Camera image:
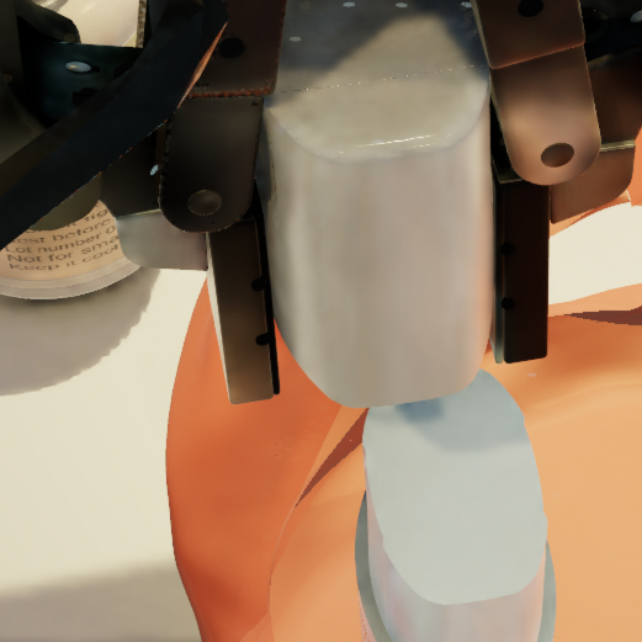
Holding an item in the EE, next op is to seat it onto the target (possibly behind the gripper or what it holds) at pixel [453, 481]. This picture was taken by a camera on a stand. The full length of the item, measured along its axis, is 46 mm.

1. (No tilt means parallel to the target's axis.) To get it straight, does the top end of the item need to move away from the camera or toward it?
Toward
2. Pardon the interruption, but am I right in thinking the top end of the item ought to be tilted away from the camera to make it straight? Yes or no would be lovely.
No
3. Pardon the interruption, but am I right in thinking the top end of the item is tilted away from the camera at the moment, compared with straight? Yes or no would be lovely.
Yes
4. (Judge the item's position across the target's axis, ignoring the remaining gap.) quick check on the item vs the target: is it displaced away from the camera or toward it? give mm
away from the camera, 12 mm
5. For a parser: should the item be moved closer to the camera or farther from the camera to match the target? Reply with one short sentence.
It should be moved closer to the camera.
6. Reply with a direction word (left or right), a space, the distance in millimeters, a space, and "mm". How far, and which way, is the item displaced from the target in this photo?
left 9 mm
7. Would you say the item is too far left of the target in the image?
Yes
